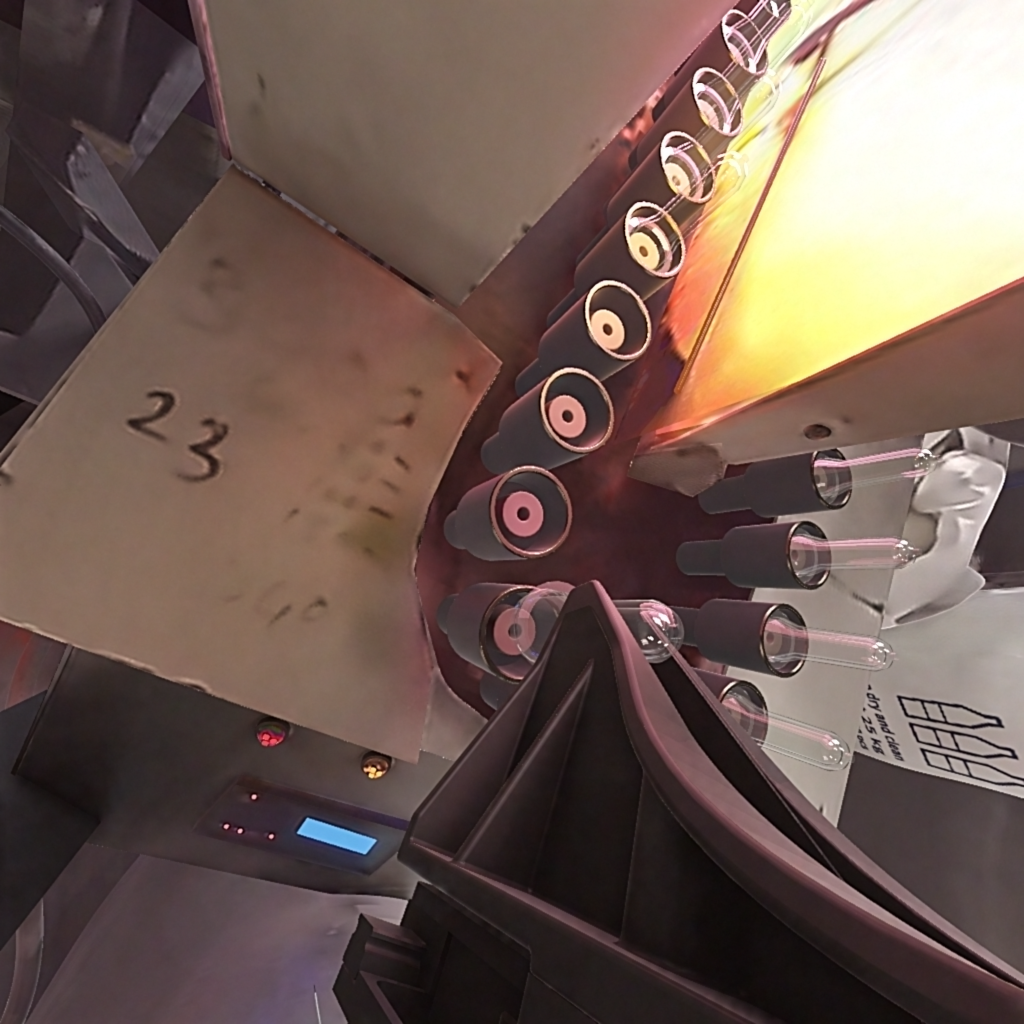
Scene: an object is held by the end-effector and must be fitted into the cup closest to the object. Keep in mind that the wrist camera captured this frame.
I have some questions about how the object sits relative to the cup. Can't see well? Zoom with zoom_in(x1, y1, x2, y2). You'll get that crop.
zoom_in(420, 540, 710, 830)
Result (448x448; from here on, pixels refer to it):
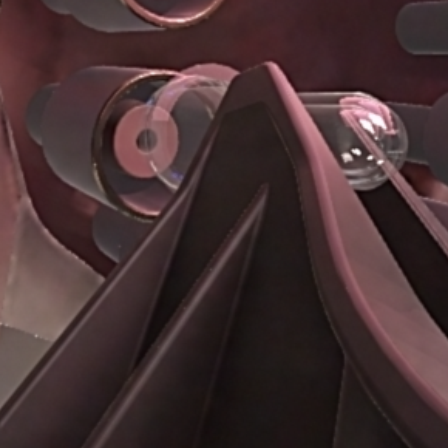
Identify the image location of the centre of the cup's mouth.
(161, 145)
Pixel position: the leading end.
(185, 133)
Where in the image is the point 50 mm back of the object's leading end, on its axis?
(316, 138)
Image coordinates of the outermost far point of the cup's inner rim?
(215, 159)
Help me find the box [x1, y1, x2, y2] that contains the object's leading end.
[137, 80, 230, 188]
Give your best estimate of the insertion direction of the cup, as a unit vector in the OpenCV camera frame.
[-0.42, 0.11, 0.90]
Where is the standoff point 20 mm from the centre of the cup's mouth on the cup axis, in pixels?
(198, 156)
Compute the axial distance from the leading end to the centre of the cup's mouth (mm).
16.6 mm
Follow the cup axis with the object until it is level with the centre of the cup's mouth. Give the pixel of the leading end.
(155, 126)
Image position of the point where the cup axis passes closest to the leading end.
(191, 154)
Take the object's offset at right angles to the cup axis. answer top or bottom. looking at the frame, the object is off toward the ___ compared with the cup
top
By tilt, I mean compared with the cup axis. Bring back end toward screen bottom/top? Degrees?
Toward screen bottom, 5°
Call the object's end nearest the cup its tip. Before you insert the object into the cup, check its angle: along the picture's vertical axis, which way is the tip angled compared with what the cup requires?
Down
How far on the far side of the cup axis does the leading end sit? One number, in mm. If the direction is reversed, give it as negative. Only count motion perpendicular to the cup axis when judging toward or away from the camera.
-3.1
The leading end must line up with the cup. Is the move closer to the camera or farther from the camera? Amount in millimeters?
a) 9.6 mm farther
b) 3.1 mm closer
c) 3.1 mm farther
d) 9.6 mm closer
c
